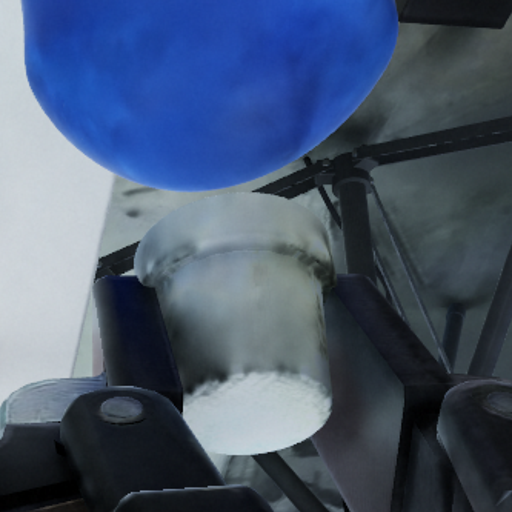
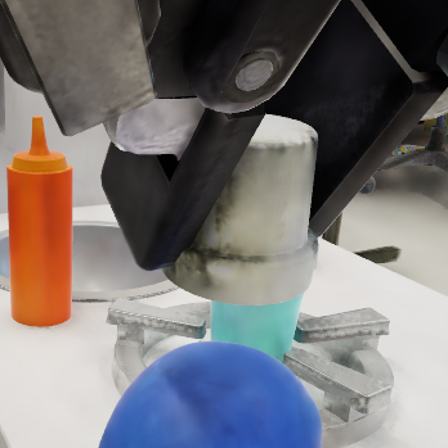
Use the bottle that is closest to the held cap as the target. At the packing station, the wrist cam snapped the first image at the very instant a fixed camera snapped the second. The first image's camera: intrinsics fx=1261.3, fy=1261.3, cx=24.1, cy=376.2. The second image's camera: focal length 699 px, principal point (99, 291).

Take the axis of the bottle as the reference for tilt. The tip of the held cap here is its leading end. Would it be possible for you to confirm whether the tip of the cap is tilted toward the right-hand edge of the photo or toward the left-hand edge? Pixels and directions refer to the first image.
It is tilted toward the left-hand edge.
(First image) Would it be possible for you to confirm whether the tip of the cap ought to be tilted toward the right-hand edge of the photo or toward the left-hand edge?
It ought to be tilted toward the right-hand edge.
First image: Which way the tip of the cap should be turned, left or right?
It should be turned to the right.
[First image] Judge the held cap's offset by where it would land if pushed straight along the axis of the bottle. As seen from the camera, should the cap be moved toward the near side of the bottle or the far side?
far
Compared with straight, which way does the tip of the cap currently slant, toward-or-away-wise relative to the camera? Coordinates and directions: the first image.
Away from the camera
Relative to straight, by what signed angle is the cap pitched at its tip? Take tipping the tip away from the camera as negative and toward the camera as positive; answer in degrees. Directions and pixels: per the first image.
-5°
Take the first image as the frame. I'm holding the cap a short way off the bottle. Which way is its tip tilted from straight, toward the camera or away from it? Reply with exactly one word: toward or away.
away
